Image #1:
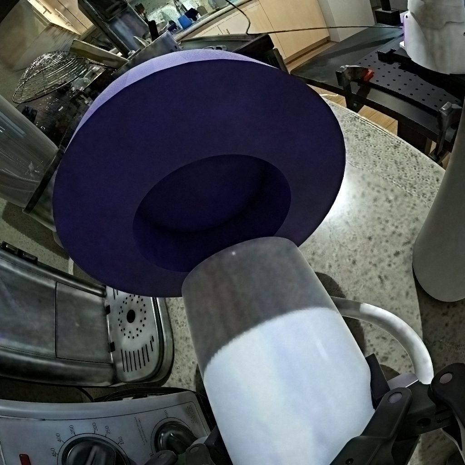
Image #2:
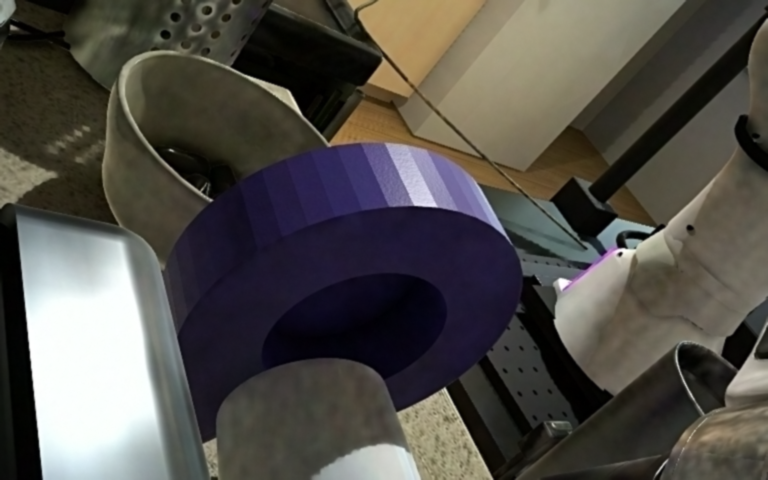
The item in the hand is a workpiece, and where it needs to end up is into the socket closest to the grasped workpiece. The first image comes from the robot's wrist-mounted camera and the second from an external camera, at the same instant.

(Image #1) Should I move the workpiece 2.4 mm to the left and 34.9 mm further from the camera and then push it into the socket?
Not yet. That move goes the wrong way. Tilt the workpiece's back end 5° nearer to the camera, pivoting on its leading end. Shift the workpiece 2.4 mm to the left and 34.9 mm nearer to the camera. Then guide it straight in.

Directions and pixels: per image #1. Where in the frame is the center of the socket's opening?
[216, 226]

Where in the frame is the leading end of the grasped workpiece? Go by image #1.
[239, 270]

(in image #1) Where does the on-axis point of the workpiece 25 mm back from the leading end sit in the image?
[255, 308]

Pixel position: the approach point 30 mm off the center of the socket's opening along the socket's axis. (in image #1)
[237, 280]

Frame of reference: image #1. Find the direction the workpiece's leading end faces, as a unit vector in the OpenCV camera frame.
[-0.34, -0.78, 0.51]

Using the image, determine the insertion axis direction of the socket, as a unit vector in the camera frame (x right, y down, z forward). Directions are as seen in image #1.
[-0.33, -0.75, 0.58]

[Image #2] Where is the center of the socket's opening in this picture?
[356, 338]

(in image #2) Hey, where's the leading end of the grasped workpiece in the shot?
[301, 400]

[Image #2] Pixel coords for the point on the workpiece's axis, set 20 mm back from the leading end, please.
[310, 443]

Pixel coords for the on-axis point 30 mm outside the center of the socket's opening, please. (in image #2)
[378, 398]

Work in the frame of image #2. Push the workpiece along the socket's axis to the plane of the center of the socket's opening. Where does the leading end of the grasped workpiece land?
[296, 383]

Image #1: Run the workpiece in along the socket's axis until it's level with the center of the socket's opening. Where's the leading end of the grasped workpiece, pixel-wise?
[234, 258]

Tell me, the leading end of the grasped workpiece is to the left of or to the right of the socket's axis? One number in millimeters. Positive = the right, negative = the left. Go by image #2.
-29.7

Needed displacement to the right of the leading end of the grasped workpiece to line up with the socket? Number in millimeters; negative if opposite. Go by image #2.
29.7
